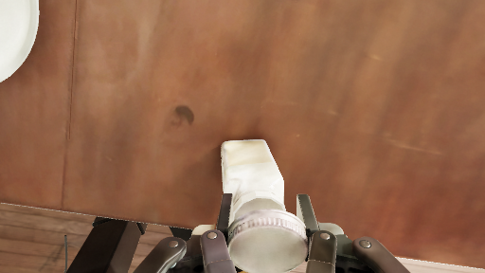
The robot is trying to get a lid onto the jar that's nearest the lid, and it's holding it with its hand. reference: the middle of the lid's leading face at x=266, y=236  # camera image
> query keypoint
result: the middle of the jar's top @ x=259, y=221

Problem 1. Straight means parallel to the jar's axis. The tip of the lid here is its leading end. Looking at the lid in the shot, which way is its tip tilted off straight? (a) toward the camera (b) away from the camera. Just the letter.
a
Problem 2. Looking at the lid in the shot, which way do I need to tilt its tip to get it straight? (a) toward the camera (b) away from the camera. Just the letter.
b
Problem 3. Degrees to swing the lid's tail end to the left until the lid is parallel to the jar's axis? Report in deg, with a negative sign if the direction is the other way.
-9
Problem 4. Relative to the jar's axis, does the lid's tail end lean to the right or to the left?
Left
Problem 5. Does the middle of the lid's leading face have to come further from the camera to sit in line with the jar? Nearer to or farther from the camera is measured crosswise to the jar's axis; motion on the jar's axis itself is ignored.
Yes
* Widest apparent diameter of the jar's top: 57 px
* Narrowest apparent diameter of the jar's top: 48 px
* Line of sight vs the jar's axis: 35°
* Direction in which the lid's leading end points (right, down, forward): [0.00, -0.57, 0.82]
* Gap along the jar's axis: 3.65 cm
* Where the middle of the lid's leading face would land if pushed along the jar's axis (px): x=257, y=201
